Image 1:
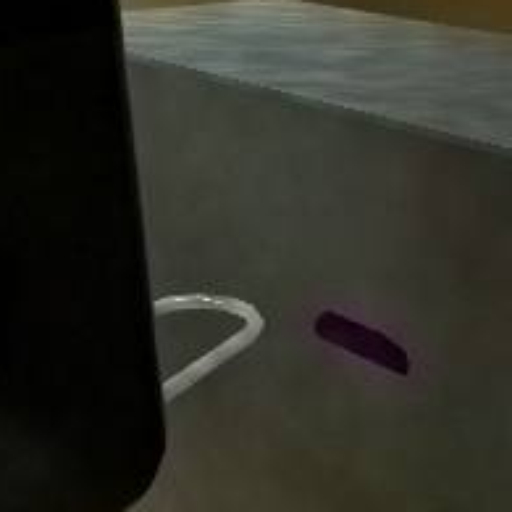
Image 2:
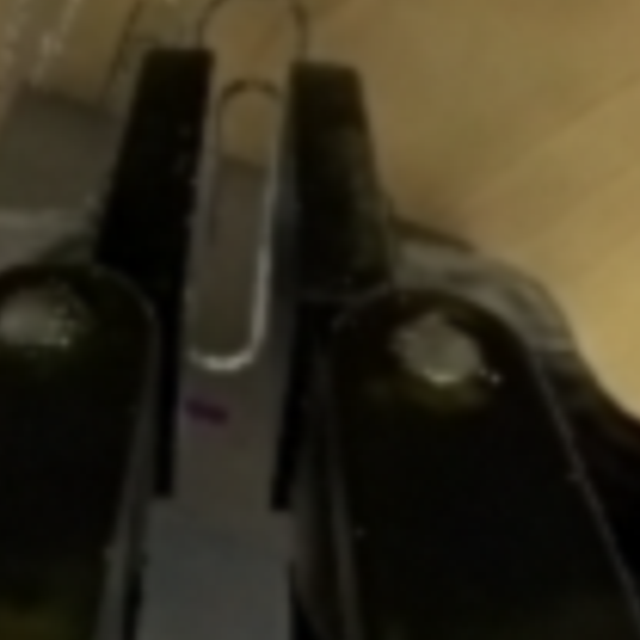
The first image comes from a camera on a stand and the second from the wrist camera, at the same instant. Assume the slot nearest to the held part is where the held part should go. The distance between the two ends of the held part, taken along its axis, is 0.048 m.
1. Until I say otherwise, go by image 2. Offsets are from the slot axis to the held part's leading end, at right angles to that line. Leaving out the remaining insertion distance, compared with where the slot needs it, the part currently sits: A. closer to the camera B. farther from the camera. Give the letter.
A

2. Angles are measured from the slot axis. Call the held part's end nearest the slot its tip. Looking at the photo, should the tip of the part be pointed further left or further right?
It should be pointed further left.

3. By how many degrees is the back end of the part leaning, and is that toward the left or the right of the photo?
17°, toward the left.

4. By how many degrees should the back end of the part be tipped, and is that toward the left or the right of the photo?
17°, toward the right.
